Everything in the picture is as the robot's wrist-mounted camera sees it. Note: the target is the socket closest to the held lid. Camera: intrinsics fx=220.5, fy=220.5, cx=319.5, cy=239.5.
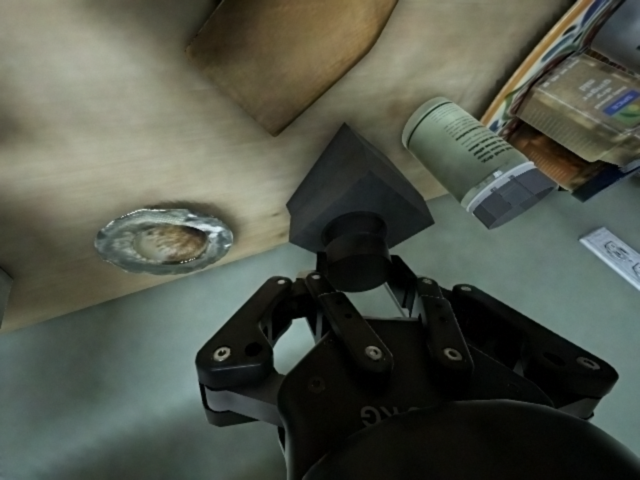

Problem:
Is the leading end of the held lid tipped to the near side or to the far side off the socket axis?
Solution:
far side
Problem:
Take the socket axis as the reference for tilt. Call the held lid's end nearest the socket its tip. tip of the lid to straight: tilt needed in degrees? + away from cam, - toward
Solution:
-5°
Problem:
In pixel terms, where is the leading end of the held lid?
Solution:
[355, 254]
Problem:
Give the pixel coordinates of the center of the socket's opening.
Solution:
[355, 235]
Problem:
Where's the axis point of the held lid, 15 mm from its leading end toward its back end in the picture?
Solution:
[357, 270]
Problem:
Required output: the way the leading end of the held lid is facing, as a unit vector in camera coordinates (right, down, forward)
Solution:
[-0.03, -0.73, 0.68]
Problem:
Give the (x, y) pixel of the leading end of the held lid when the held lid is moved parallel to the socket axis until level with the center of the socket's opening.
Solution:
[352, 235]
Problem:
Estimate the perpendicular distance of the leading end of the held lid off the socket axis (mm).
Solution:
2 mm
